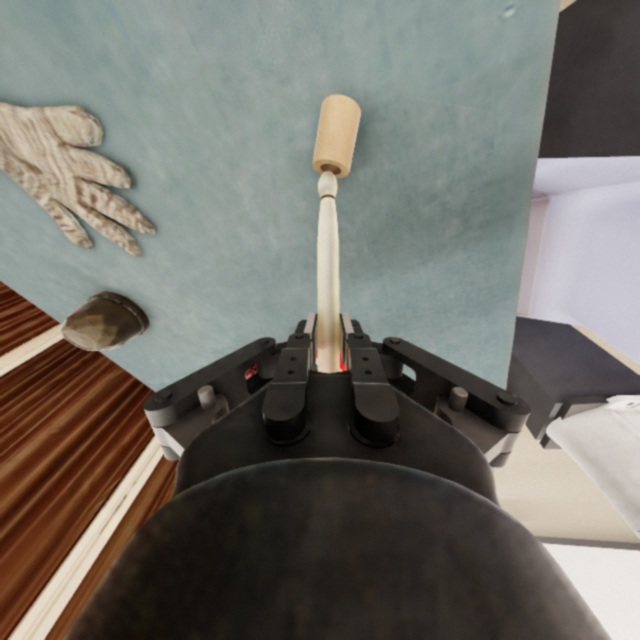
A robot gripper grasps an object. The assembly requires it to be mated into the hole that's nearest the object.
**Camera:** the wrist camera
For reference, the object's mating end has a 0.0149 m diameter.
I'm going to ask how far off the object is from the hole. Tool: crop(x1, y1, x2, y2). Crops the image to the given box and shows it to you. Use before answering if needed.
crop(270, 140, 370, 240)
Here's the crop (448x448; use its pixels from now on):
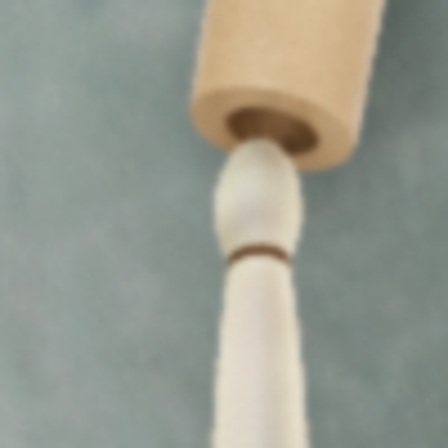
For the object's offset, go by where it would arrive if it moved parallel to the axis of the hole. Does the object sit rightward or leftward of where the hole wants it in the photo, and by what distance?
Leftward, 2.0 mm
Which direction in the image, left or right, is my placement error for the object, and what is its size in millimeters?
Left, 2.0 mm
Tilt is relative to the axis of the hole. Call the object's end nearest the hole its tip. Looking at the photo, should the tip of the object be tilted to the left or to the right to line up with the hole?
To the right.
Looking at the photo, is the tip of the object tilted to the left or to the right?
To the left.
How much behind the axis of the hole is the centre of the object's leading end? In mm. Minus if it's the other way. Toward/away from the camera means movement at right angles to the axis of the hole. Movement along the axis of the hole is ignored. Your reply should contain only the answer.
+3.1
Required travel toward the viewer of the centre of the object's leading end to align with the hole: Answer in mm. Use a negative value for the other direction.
+3.1
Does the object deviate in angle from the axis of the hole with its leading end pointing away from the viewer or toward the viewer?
away
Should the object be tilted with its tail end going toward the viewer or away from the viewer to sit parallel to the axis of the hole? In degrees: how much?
away, 19.1°
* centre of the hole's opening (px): (272,132)
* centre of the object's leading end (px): (258,148)
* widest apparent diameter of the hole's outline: 96 px
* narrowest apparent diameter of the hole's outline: 44 px
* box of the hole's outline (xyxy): [225, 106, 319, 155]
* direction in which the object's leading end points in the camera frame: [0.00, -1.00, 0.08]
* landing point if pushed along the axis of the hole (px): (259,137)
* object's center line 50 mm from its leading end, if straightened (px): (205,447)
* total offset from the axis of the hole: 3.6 mm
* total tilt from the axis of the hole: 21.4°
